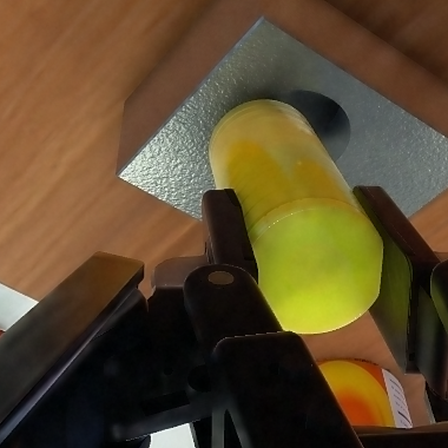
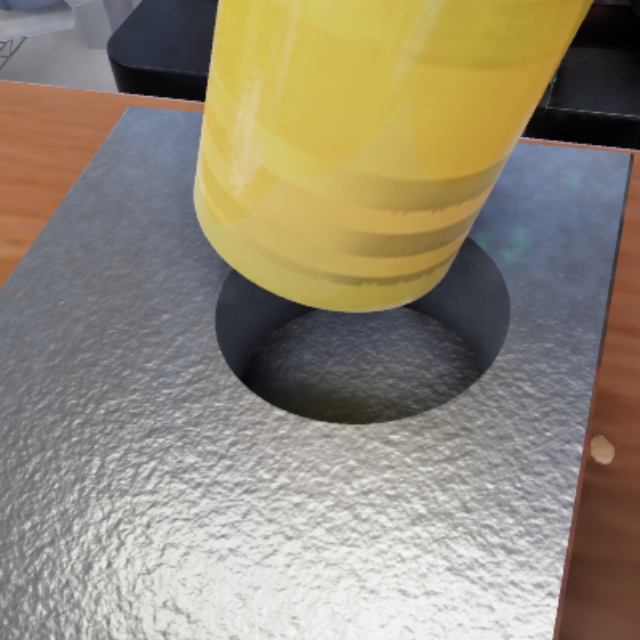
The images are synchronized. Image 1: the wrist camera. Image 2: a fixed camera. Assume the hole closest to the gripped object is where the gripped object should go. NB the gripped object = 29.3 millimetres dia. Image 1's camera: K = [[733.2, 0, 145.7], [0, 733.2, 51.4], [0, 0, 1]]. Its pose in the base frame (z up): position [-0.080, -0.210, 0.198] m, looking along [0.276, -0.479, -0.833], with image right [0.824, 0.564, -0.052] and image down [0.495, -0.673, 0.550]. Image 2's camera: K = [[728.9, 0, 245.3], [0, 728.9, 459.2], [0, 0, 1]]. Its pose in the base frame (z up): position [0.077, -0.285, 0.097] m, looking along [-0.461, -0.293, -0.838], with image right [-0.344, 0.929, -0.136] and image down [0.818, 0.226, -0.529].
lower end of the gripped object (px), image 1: (261, 148)
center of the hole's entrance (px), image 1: (292, 135)
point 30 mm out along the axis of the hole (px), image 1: (306, 214)
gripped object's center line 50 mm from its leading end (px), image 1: (303, 245)
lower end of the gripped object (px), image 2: (325, 216)
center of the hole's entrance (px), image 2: (358, 305)
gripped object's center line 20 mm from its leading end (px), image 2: (384, 33)
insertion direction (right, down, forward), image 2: [0.14, 0.53, 0.84]
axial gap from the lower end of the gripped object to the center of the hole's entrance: 5.2 mm
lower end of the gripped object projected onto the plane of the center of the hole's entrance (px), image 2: (327, 252)
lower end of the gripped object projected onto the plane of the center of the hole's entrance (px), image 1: (259, 136)

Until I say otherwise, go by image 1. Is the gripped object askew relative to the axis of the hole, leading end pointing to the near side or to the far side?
far side

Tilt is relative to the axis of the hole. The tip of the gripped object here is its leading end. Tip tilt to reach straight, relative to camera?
16° toward the camera.

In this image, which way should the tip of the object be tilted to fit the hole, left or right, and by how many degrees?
Right, 8 degrees

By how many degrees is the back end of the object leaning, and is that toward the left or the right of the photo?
8°, toward the right.
